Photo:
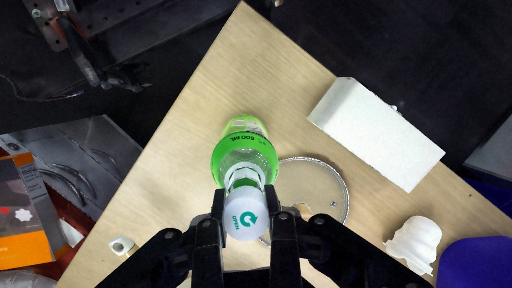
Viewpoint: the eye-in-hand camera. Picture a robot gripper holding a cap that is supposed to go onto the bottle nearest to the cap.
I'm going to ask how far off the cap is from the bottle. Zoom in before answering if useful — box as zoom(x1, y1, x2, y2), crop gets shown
zoom(200, 160, 300, 260)
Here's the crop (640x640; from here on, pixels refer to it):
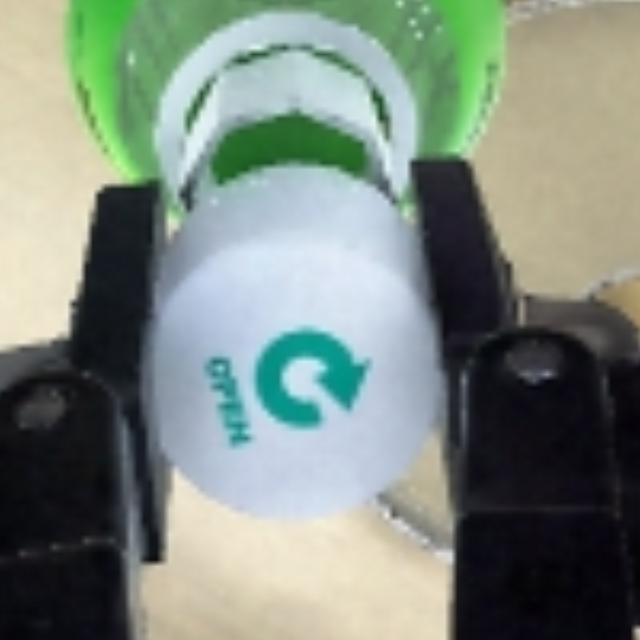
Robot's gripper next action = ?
Tilt the cap's rear end 5 degrees away from the camera, pivoting on its leading end. Shift the cap 7 mm towards the camera. Then guide it straight on.
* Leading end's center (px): [294, 294]
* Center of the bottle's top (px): [289, 201]
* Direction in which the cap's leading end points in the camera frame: [-0.04, -0.15, 0.99]
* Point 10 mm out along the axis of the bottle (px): [290, 240]
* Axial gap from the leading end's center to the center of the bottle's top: 9 mm
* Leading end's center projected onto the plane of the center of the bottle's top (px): [293, 256]
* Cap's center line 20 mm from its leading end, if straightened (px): [295, 393]
